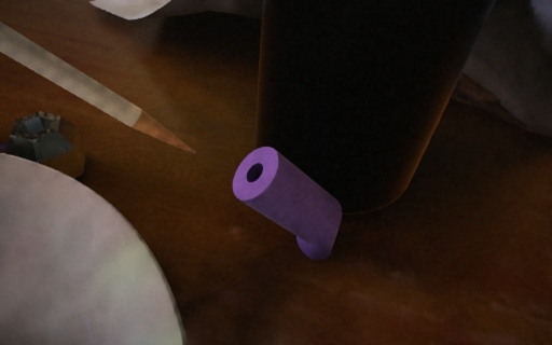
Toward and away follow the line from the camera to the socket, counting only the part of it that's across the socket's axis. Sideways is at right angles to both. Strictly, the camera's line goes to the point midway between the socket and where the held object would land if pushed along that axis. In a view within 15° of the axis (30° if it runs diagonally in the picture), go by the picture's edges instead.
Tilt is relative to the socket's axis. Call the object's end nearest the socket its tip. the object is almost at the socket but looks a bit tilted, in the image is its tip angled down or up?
its tip is angled up.

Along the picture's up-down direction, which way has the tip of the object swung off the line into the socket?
Upward

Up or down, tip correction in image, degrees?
Down 3°

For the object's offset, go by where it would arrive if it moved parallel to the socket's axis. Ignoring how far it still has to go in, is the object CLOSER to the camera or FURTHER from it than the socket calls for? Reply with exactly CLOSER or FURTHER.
FURTHER

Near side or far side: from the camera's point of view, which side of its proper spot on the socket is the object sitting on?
Far side

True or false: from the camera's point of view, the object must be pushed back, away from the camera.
False

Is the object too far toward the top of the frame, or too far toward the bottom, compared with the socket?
Too far toward the bottom

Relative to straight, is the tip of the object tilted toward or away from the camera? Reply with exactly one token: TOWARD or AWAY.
TOWARD
